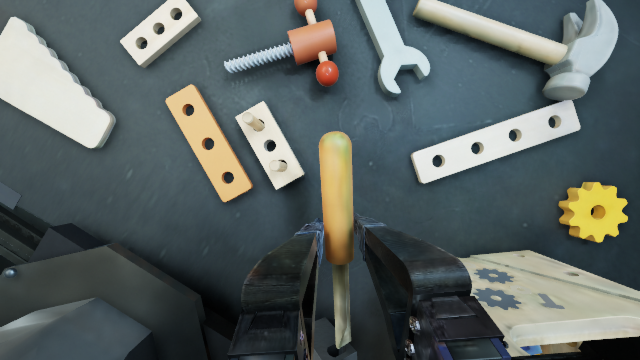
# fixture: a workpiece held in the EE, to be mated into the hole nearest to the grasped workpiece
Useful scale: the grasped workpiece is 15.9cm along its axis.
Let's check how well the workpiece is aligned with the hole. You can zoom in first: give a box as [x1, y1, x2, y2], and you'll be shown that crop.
[280, 260, 380, 360]
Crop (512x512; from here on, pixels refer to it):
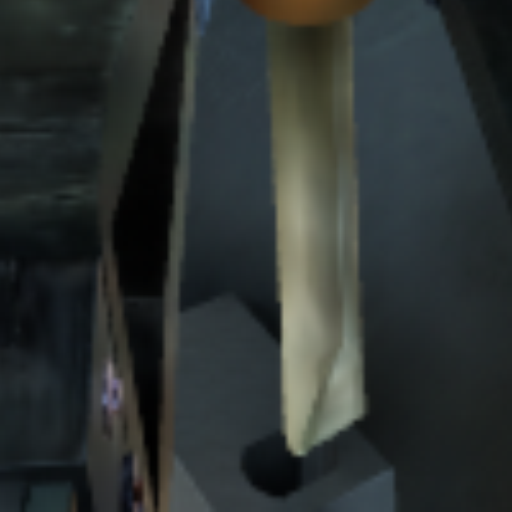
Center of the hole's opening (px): (290, 458)
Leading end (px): (325, 429)
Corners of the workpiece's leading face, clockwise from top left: (284, 441), (352, 399), (366, 418), (297, 461)
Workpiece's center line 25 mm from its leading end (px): (319, 293)
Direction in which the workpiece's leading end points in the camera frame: [0.06, 0.97, 0.24]
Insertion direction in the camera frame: [0.04, 1.00, 0.03]
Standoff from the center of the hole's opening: 7.9 mm
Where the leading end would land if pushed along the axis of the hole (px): (327, 481)
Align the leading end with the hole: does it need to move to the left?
Yes
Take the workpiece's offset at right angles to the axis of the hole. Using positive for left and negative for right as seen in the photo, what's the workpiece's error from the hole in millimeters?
-5.5 mm
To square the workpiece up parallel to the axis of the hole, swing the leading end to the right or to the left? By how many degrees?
0 deg
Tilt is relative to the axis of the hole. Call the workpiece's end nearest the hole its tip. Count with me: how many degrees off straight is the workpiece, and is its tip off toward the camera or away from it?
13 degrees, away from the camera.
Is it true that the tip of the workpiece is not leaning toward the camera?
Yes
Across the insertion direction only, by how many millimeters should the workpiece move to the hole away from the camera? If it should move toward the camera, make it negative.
+4.2 mm
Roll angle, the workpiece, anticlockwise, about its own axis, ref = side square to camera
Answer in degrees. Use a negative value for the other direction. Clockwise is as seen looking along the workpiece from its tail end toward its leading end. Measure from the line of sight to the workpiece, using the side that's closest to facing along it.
33
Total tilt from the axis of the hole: 13 deg
